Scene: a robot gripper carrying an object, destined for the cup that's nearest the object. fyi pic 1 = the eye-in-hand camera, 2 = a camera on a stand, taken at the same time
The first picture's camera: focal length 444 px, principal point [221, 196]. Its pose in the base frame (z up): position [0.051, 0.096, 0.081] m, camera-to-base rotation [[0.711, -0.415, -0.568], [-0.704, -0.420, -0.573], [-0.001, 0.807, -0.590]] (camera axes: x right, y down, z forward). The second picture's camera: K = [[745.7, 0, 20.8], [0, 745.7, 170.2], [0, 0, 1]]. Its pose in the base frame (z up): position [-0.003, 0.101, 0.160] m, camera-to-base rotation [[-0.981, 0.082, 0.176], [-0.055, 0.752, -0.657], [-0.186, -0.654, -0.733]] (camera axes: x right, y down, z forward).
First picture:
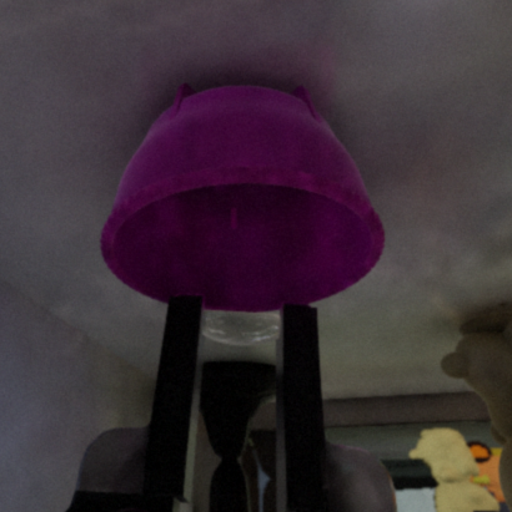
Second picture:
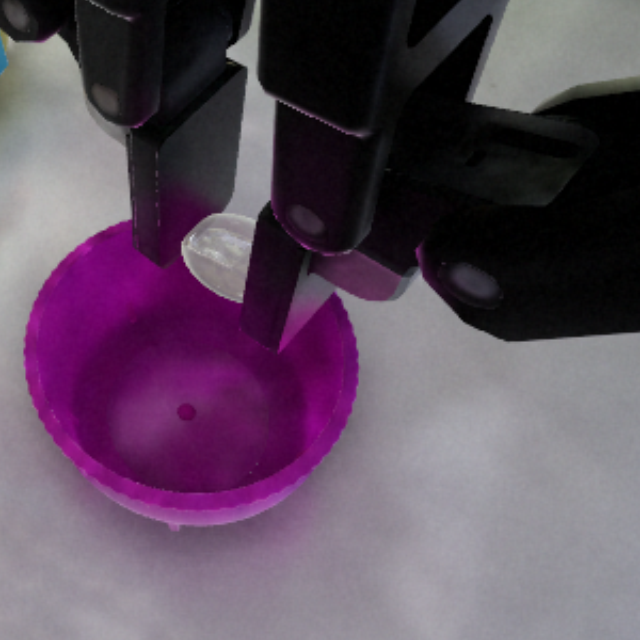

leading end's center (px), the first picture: [240, 311]
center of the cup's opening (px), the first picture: [241, 262]
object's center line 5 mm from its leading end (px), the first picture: [239, 333]
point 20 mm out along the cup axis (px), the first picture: [244, 357]
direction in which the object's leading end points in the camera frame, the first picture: [0.06, -0.97, 0.25]
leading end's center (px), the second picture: [235, 267]
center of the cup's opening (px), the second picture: [182, 337]
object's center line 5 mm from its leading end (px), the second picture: [243, 247]
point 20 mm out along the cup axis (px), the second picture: [179, 277]
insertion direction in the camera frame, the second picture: [0.19, 0.65, 0.73]
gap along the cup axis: 5.0 mm
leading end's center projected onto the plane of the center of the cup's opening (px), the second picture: [234, 282]
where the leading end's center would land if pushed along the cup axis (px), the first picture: [240, 292]
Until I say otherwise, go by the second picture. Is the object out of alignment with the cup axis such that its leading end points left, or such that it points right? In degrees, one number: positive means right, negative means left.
-16
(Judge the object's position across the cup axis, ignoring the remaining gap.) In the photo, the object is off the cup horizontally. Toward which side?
The right side
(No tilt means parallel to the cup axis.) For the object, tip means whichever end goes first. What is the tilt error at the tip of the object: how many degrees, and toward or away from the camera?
15° toward the camera
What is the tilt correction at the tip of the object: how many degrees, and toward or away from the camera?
15° away from the camera
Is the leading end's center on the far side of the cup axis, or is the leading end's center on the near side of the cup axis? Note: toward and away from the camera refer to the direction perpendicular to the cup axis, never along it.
far side
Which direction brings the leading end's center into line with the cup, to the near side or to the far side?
near side
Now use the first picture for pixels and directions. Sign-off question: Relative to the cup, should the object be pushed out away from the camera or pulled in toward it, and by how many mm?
In toward the camera, 15.4 mm
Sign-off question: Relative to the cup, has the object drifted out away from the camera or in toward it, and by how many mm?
Out away from the camera, 15.4 mm
